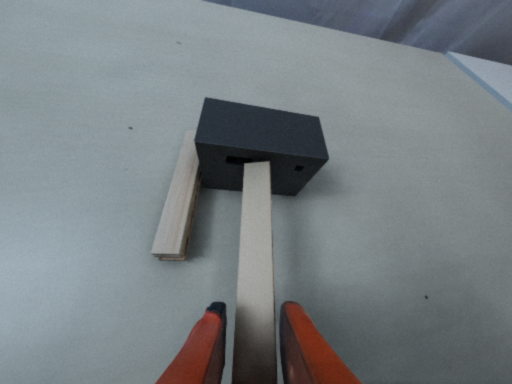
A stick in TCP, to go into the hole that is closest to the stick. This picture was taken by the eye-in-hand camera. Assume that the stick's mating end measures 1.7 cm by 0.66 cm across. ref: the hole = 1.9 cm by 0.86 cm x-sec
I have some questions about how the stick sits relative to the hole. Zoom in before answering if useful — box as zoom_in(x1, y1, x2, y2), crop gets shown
zoom_in(200, 120, 340, 260)
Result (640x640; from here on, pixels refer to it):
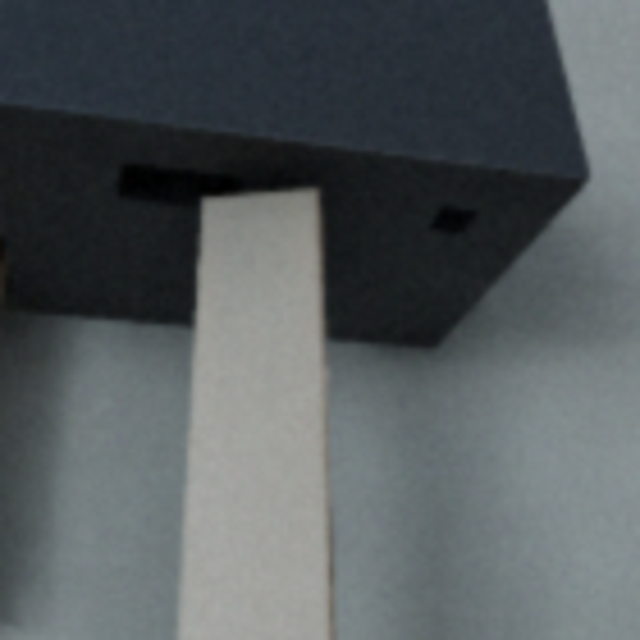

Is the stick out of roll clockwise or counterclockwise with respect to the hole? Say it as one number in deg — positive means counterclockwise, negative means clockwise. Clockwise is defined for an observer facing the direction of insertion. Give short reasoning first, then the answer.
Across its leading end, its midline runs from [206, 209] to [320, 200]
Matched to the hole, that would run from [205, 197] to [318, 211]
So it's rolled about 19° counterclockwise
Final answer: 19
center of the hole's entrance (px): [182, 188]
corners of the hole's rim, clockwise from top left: [118, 162], [250, 178], [240, 212], [117, 198]
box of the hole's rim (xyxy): [117, 162, 250, 212]
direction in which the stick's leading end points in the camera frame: [0.02, -0.89, 0.46]
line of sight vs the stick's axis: 53°
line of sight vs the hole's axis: 52°
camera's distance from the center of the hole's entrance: 11.3 cm
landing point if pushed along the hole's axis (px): [262, 190]
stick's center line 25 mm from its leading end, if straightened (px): [261, 357]
